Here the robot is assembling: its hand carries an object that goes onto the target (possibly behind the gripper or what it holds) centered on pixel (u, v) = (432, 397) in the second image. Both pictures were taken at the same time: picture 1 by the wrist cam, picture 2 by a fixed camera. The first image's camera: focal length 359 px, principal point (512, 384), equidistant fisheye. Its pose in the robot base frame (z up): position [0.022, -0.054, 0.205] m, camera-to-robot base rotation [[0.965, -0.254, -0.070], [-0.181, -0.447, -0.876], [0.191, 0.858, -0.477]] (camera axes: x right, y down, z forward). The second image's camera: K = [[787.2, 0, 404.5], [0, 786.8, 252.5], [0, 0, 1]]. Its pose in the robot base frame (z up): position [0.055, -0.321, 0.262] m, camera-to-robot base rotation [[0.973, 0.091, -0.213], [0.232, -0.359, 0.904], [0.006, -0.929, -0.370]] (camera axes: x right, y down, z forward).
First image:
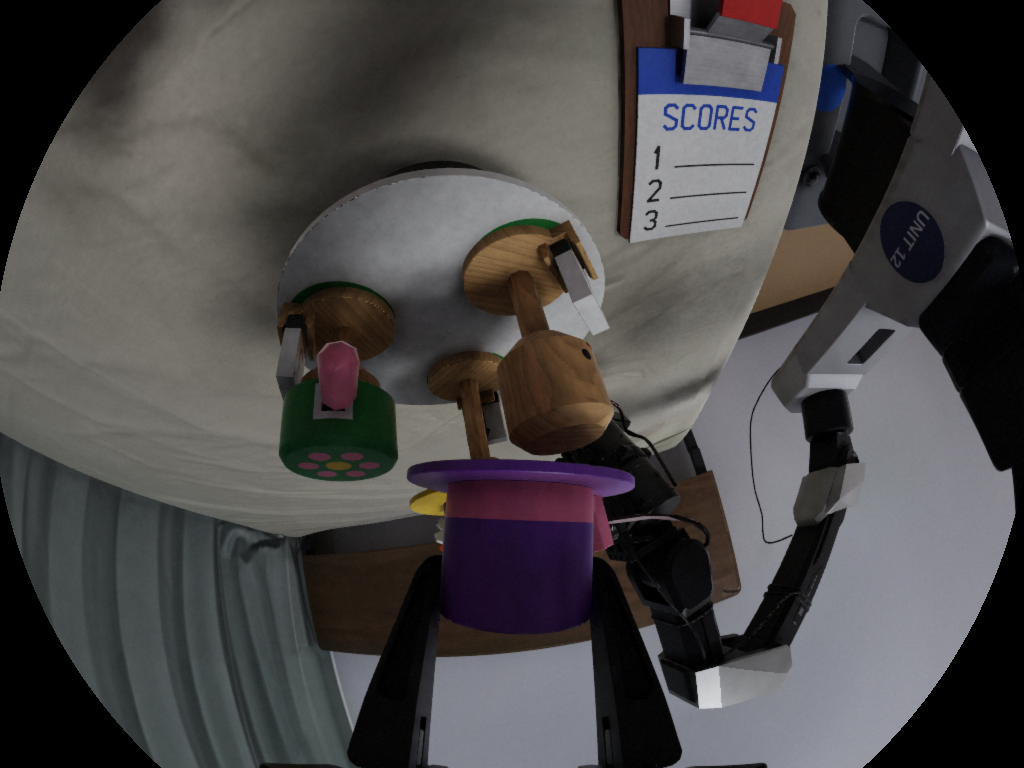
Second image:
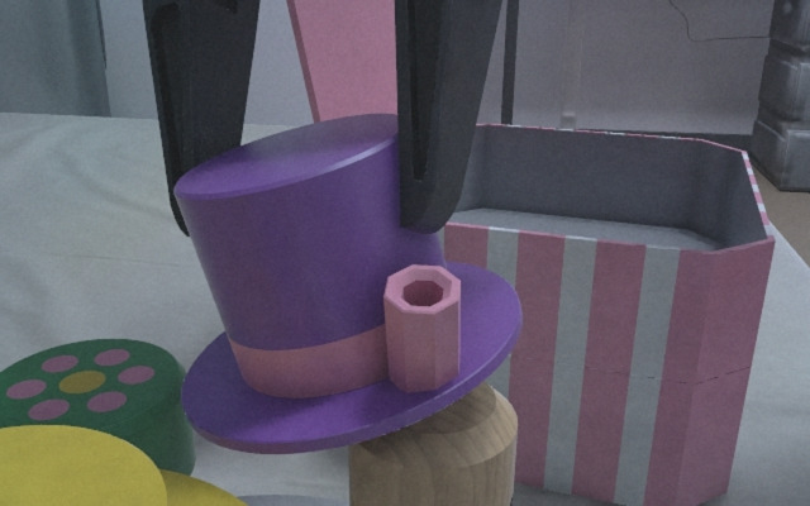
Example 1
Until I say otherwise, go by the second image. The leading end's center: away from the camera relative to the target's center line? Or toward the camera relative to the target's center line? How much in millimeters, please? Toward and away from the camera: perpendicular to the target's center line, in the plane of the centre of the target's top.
5 mm away

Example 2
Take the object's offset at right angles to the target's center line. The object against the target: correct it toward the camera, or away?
toward the camera

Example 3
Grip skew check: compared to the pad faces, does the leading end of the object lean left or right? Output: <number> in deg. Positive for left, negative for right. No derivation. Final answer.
-1

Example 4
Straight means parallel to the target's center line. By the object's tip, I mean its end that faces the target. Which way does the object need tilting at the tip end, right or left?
Left

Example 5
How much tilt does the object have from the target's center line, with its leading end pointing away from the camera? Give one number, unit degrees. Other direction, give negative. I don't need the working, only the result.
-1
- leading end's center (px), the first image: (520, 481)
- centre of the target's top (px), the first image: (565, 441)
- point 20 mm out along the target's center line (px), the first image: (580, 496)
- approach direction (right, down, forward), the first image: [-0.19, -0.86, 0.48]
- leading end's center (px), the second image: (352, 346)
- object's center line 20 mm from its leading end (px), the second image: (327, 265)
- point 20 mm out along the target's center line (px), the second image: (434, 316)
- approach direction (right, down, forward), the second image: [-0.01, 0.93, 0.37]
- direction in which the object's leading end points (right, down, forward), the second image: [0.25, 0.90, 0.35]
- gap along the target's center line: 10 mm
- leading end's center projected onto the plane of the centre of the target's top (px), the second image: (353, 386)
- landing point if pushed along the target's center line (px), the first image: (514, 453)
